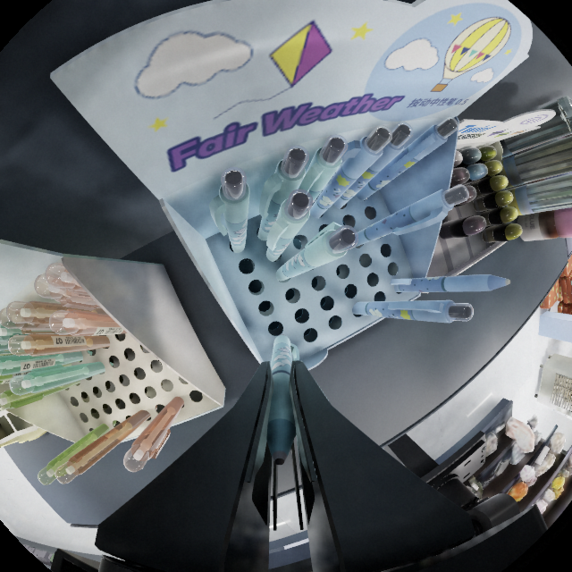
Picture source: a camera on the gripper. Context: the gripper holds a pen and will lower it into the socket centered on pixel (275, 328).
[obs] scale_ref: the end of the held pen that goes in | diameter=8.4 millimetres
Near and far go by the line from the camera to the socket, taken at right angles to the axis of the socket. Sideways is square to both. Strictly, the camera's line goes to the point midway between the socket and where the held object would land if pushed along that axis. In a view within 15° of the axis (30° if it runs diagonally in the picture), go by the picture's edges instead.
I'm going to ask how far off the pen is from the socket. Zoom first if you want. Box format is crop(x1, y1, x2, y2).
crop(230, 280, 330, 380)
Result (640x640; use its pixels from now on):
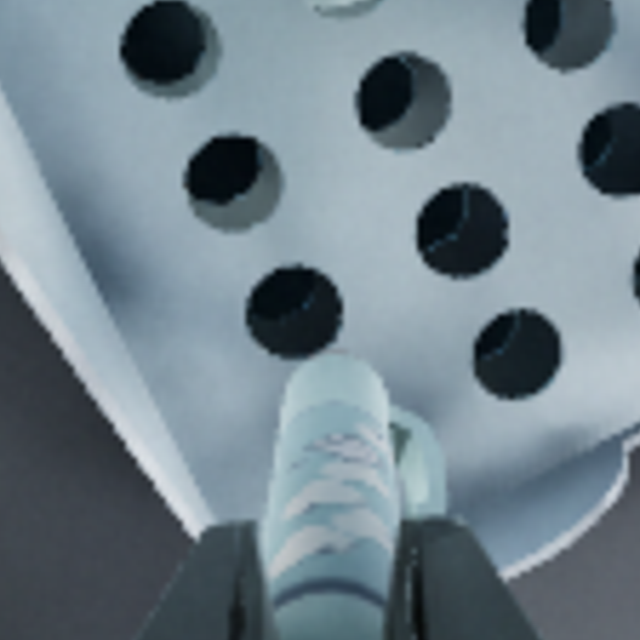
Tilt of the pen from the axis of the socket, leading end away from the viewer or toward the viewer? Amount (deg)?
7° away
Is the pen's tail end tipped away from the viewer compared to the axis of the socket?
No
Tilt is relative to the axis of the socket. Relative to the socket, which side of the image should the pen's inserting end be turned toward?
Left
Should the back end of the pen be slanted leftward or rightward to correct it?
It should be slanted rightward.
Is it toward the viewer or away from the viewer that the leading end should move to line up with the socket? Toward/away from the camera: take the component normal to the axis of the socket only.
Toward
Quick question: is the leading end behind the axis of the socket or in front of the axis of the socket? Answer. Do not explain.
Behind
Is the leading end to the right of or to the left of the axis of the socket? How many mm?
0.6 mm right
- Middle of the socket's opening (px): [295, 313]
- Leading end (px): [335, 380]
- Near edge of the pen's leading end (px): [319, 348]
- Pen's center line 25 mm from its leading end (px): [334, 429]
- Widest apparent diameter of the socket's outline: 100 px
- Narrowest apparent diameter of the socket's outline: 95 px
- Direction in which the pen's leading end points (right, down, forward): [-0.01, 0.00, 1.00]
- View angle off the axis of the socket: 14°
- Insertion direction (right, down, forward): [-0.15, -0.06, 0.99]
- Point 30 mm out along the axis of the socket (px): [329, 379]
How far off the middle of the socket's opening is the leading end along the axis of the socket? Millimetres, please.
Hard to tell from nearly end-on: about 0 to 5 mm. A look from the side would settle it.
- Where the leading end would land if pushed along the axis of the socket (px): [333, 376]
